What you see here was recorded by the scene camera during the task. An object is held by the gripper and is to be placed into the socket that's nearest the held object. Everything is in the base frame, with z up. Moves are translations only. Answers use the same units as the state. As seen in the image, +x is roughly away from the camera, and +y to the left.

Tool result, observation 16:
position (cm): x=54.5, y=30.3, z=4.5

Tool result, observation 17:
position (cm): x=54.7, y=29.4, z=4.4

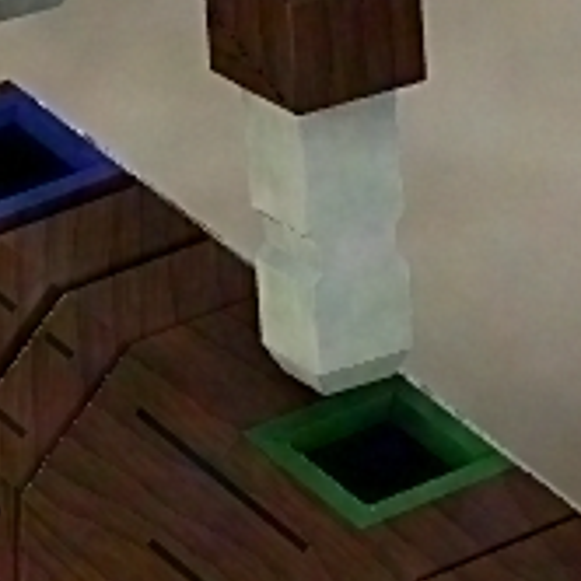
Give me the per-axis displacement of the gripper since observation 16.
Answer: x=0.2, y=-0.9, z=-0.1

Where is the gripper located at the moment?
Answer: x=54.7, y=29.4, z=4.4

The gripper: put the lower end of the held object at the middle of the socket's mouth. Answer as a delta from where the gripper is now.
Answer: x=-0.7, y=-0.5, z=-0.4
